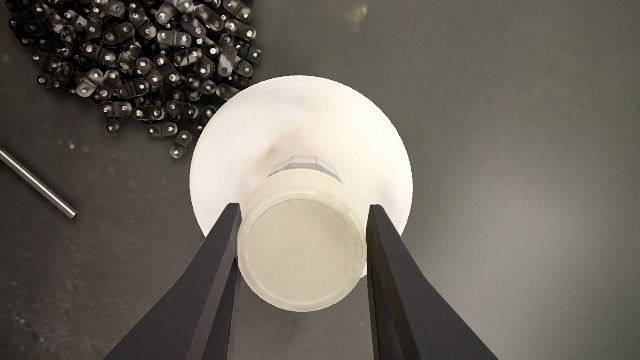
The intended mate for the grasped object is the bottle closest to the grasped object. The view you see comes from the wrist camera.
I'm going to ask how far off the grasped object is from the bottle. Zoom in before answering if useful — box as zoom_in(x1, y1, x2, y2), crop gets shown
zoom_in(210, 130, 430, 350)
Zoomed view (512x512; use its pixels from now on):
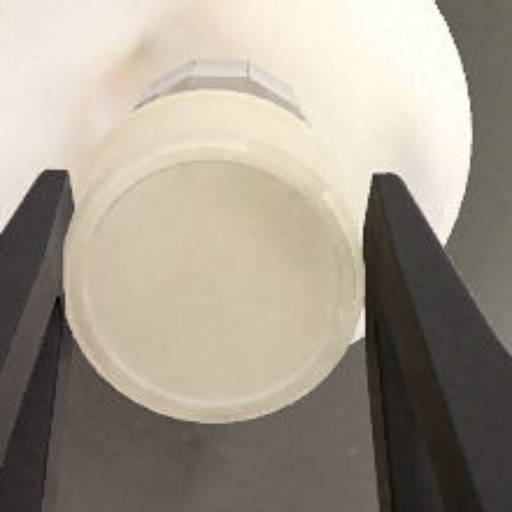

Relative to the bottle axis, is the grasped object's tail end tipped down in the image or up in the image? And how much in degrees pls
Down, 1°

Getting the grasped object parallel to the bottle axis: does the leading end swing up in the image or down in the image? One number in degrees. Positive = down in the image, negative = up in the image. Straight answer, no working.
1

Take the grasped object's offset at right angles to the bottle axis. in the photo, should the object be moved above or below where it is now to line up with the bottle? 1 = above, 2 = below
1

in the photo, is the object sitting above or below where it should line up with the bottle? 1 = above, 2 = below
2

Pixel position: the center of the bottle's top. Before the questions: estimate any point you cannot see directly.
(217, 182)

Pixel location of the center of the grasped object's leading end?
(214, 225)

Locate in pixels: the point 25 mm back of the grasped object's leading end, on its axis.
(212, 286)

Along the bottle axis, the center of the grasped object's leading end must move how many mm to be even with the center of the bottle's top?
Unclear from nearly end-on: roughly 3 to 19 mm. A look from the side would settle it.

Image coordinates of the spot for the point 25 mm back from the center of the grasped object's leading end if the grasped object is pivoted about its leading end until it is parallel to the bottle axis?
(211, 282)
